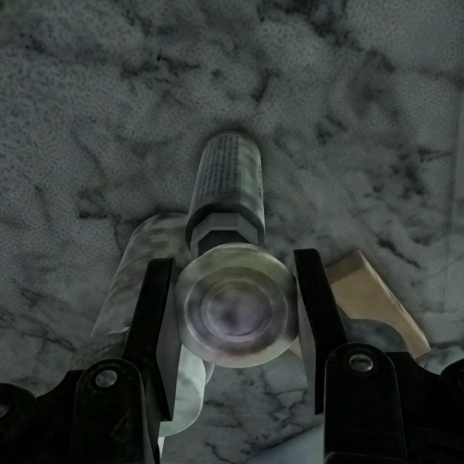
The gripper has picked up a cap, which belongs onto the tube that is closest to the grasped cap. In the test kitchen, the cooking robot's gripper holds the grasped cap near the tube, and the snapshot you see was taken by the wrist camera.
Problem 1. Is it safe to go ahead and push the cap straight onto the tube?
No. Swing the cap's rear end 8 deg farther from the camera, pivoting on its leading end. Shift the cap 5 mm left and 5 mm farther from the camera. Then slide it straight on.

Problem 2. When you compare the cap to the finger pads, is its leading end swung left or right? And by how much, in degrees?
2 deg right
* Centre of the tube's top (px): (224, 255)
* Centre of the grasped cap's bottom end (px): (237, 288)
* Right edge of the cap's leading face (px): (288, 291)
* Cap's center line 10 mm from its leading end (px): (236, 307)
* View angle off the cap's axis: 29 deg
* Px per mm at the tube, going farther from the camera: 2.5
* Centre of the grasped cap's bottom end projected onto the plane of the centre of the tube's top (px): (238, 242)
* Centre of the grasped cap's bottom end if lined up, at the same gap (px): (220, 302)
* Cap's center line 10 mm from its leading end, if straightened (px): (236, 311)
